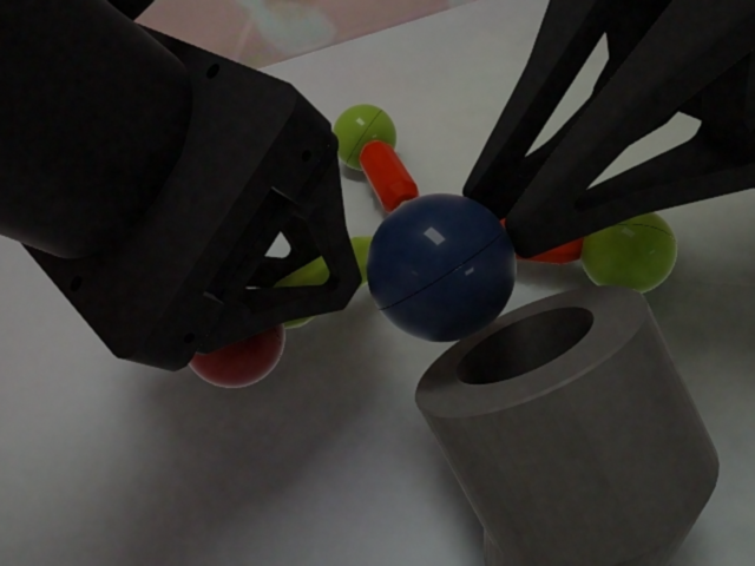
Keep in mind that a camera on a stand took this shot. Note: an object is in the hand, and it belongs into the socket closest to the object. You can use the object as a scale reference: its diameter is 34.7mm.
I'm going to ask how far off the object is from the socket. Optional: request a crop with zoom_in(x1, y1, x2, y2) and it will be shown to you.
zoom_in(310, 100, 680, 470)
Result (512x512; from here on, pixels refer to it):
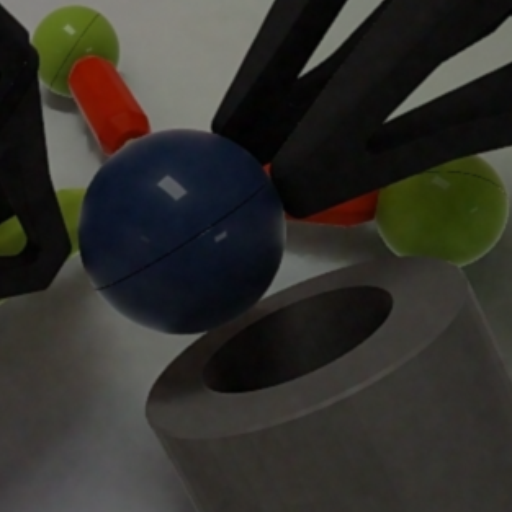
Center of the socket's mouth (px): (293, 336)
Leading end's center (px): (235, 316)
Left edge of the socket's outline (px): (202, 379)
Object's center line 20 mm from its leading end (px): (171, 219)
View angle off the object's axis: 76.8°
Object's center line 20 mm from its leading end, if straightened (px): (182, 214)
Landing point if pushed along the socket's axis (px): (257, 360)

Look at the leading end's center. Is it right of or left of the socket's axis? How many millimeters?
7.3 mm left

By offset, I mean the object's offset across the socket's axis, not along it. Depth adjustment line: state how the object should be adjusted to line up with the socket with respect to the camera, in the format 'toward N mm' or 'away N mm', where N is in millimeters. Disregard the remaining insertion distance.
away 2.9 mm

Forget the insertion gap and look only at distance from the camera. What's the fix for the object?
Move it away from the camera.

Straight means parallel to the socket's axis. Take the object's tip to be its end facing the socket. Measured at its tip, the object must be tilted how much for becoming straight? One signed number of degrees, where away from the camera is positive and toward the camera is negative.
+3.4°

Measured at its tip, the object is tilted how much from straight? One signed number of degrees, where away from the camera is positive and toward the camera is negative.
-3.4°

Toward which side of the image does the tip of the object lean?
Right
